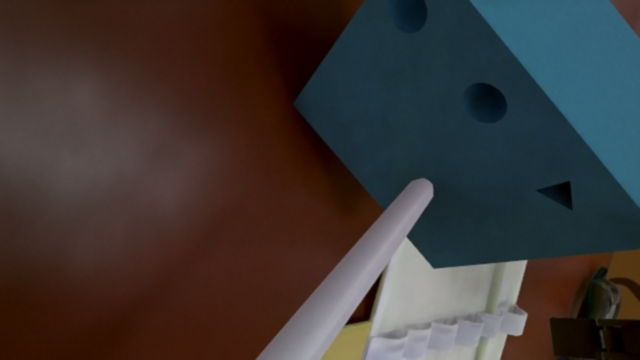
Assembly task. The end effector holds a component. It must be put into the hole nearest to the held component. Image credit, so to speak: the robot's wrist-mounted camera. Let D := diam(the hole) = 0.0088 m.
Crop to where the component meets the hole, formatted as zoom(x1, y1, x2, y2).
zoom(270, 40, 590, 360)
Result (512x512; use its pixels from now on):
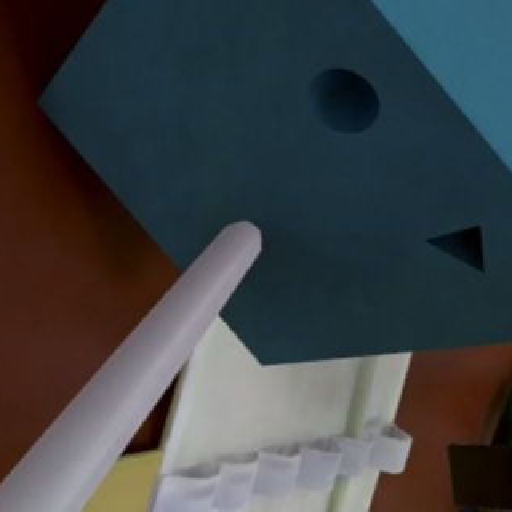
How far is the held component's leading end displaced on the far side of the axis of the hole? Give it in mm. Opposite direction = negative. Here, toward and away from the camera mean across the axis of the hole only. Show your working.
Leading end at (250,230), hole at (342,101)
Gap along the axis ≈ 21.6 mm
Pushed straight in, it lands at (344,124)
Its miss has a component of 16.5 px farther from the camera
Scale that way ≈ 6.73 px/mm
Offset = 16.5 / 6.73 = 2.5 mm
So: +2.5
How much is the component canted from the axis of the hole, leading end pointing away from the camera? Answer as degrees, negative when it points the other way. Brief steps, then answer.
If it were straight, the component would be seen about 53° from end-on
It's seen about 58° from end-on
Its tail end leans 58 - 53 = 5° farther from the camera, so its leading end points closer to the camera
So: -5
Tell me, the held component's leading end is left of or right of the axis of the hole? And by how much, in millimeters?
2.1 mm right
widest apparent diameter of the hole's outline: 76 px
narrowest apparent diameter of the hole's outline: 61 px
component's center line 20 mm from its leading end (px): (139,371)
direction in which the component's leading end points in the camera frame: [0.63, -0.67, 0.38]
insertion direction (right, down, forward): [0.66, -0.60, 0.45]
